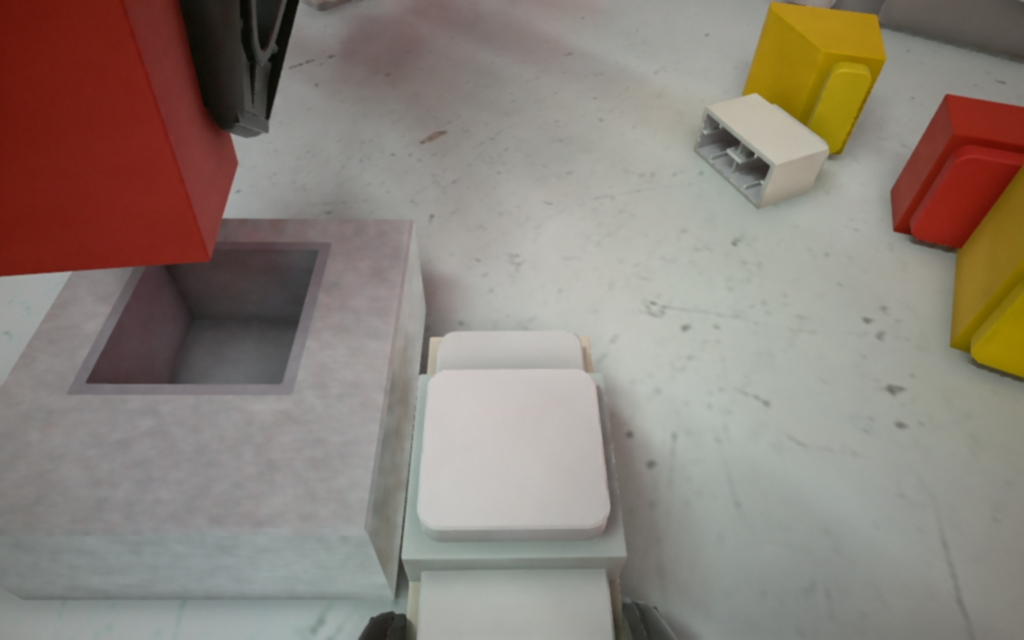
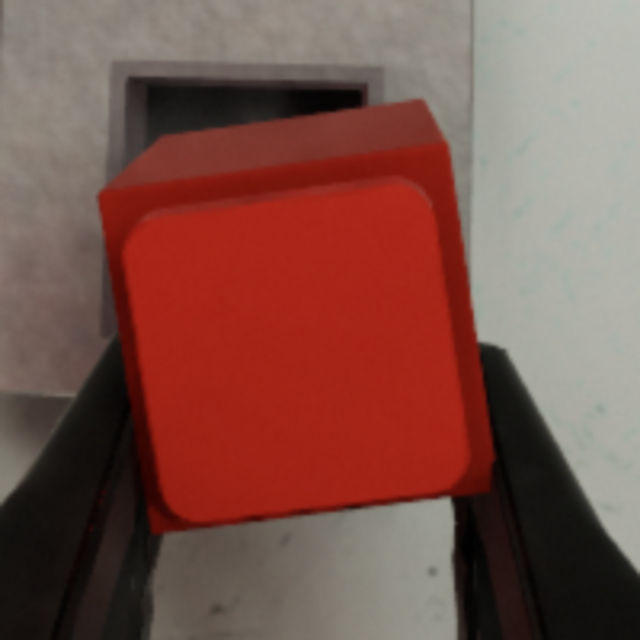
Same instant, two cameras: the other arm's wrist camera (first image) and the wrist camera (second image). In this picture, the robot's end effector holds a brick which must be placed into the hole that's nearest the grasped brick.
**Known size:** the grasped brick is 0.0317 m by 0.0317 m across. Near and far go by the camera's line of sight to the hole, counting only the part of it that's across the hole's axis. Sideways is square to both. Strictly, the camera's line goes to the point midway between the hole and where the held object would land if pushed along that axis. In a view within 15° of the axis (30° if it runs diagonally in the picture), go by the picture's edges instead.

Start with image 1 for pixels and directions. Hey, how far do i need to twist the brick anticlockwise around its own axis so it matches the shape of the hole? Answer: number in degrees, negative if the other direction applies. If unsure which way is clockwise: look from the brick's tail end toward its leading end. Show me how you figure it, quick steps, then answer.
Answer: Across its leading end, its midline runs from (19, 219) to (226, 207)
Matched to the hole, that would run from (27, 210) to (222, 215)
So it's rolled about 10° anticlockwise
=> -10
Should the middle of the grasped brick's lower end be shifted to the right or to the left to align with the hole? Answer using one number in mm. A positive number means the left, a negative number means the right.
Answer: -4.8
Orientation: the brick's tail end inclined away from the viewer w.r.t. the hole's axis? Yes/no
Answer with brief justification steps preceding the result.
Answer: If it were straight, the brick would be seen about 56° from end-on
It's seen about 62° from end-on
Its tail end leans 62 - 56 = 6° away from the viewer, so its leading end points toward the viewer
=> Yes
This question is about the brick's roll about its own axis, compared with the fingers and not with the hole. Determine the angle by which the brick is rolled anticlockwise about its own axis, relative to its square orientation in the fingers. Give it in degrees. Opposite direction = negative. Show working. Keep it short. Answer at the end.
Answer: Across its leading end, its midline runs from (19, 219) to (226, 207)
Square in the fingers, that would run from (27, 210) to (222, 216)
So it's rolled about 10° anticlockwise
=> 10
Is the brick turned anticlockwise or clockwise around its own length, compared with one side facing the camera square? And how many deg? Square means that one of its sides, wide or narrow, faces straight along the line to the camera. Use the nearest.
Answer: 24 degrees clockwise
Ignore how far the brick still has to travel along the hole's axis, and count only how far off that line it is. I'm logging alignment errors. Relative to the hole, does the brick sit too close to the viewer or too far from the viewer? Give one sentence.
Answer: It sits too far from the viewer.
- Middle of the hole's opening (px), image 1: (212, 310)
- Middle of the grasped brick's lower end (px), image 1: (125, 213)
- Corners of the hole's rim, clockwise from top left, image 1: (154, 248), (319, 249), (281, 384), (84, 383)
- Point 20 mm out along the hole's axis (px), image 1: (169, 227)
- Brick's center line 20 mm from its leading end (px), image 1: (75, 94)
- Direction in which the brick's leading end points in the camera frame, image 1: [-0.04, 0.75, 0.66]
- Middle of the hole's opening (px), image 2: (243, 201)
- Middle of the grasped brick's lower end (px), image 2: (311, 248)
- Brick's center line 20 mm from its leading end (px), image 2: (305, 290)
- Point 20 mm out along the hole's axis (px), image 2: (233, 207)
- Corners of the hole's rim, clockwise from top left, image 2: (126, 76), (368, 82), (363, 329), (117, 321)
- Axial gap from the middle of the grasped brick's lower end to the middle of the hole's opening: 19.0 mm
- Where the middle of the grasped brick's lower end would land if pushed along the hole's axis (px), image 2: (312, 238)
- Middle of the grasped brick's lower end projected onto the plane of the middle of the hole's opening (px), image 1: (170, 291)
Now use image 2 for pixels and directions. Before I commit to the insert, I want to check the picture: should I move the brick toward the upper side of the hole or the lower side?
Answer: Move it toward the upper side in the picture.
